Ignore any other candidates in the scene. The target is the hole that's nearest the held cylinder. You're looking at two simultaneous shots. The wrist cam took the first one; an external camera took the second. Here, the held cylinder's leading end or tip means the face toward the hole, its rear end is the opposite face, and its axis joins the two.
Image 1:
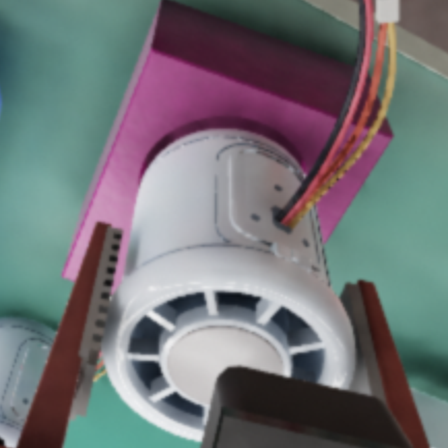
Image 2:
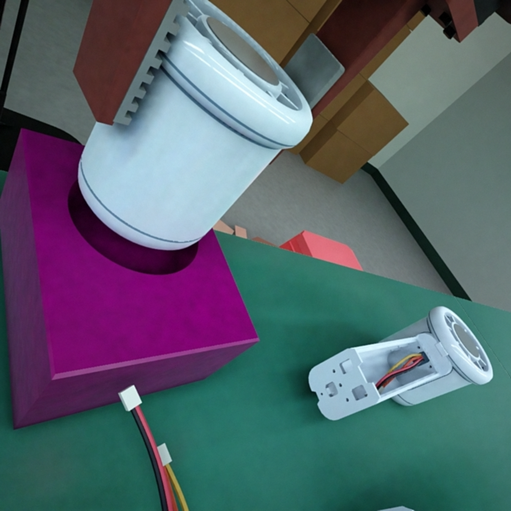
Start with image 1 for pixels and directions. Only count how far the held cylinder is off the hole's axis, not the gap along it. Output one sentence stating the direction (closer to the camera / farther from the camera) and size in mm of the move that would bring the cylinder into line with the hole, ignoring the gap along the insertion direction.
Move it 2.8 mm farther from the camera.
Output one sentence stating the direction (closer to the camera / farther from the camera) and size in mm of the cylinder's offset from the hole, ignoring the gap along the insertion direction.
The cylinder is 2.8 mm closer to the camera.
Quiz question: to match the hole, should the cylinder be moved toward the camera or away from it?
Away from it
